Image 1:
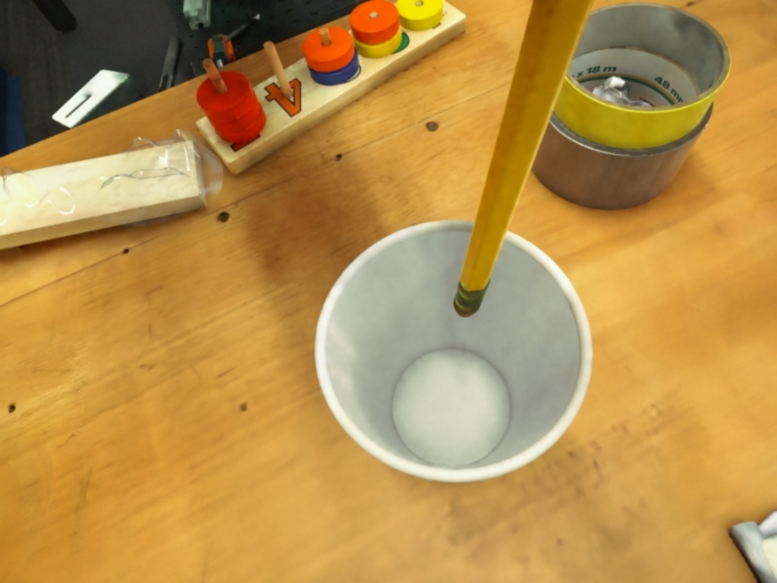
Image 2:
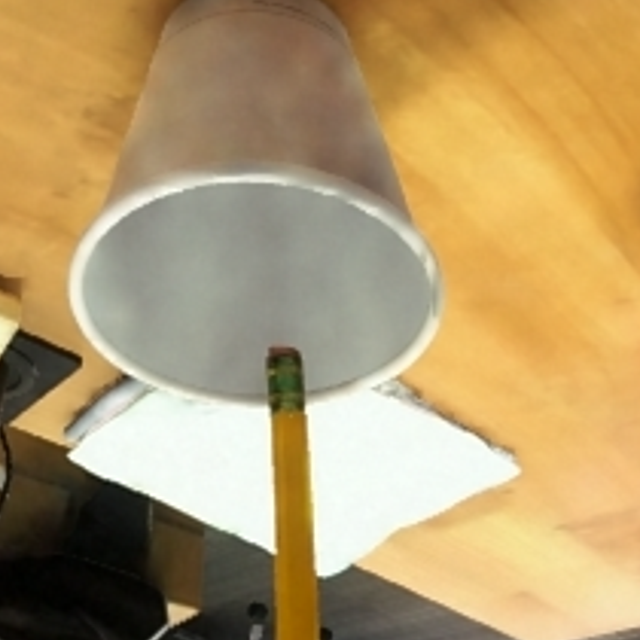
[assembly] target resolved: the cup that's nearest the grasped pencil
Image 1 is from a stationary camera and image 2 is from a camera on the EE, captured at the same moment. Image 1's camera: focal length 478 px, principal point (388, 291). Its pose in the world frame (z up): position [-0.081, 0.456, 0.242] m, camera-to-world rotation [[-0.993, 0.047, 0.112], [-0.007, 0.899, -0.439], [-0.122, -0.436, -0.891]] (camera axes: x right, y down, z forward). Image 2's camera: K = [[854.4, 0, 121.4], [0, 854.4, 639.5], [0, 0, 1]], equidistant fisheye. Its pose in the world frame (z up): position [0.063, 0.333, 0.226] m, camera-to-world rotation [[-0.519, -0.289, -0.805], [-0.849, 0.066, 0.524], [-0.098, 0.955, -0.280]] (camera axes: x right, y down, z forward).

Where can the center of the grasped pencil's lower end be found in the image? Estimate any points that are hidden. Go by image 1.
(466, 308)
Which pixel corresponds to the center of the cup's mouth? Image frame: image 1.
(448, 333)
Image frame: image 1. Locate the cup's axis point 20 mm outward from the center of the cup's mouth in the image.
(447, 308)
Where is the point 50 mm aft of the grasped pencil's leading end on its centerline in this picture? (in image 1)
(498, 210)
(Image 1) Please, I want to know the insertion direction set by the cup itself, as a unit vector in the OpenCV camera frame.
[0.12, 0.44, 0.89]
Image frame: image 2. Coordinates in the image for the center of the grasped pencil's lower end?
(283, 347)
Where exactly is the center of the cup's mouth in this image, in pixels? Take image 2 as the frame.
(255, 310)
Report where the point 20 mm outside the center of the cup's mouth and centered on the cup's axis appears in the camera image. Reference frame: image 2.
(253, 379)
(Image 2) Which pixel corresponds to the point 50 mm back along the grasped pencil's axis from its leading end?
(294, 550)
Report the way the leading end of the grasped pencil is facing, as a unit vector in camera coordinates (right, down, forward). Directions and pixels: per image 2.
[0.02, -0.98, 0.20]
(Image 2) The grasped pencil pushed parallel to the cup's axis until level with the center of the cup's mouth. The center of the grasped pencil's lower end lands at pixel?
(283, 320)
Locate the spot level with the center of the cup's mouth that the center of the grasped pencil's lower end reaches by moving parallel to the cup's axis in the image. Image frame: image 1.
(465, 319)
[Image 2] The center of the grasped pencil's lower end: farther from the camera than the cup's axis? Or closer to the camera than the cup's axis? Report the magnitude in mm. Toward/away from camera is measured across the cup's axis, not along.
farther, 3 mm
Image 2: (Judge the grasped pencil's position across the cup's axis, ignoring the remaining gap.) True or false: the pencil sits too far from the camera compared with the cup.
True
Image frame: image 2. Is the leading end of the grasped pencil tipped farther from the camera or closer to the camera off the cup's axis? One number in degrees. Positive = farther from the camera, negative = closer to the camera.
-6
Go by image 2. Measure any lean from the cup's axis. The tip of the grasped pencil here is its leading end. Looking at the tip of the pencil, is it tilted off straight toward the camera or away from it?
Toward
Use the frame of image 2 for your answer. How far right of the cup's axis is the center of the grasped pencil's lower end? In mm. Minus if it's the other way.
7
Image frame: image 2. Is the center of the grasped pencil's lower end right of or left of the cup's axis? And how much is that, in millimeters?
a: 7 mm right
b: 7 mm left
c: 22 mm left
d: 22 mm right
a
